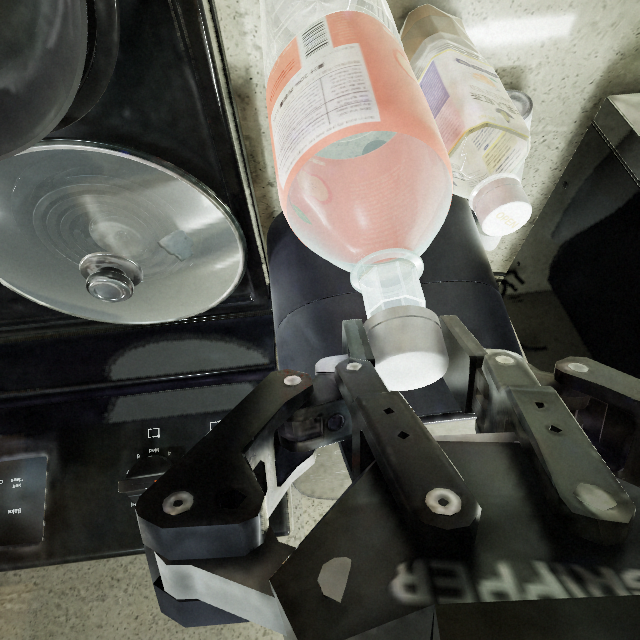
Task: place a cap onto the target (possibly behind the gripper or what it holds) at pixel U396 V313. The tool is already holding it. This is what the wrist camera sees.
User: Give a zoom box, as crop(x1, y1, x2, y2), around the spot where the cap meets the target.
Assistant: crop(330, 280, 490, 440)
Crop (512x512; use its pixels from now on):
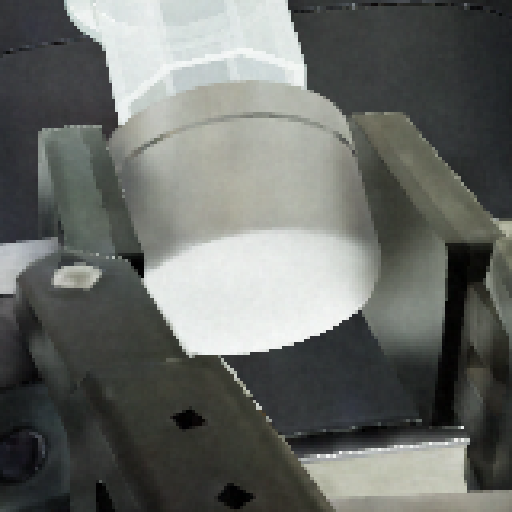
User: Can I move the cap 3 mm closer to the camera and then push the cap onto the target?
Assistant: No. That move goes the wrong way. Swing the cap's tail end 6° farther from the camera, pivoting on its leading end. Shift the cap 3 mm farther from the camera. Then guide it straight on.
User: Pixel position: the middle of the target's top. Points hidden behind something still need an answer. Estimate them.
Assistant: (212, 106)
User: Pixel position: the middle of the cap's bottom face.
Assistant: (222, 155)
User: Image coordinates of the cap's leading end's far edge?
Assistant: (237, 220)
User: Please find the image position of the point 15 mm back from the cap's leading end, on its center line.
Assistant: (244, 259)
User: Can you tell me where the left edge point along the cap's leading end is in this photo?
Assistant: (99, 182)
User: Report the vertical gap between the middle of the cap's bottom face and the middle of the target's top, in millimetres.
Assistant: 9
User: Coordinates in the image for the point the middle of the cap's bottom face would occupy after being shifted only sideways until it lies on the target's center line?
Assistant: (226, 166)
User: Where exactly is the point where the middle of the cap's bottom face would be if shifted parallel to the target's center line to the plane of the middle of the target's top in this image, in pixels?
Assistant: (207, 95)
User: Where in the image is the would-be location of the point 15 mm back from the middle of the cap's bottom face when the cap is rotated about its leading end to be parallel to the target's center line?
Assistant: (248, 264)
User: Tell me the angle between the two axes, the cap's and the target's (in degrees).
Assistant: 6
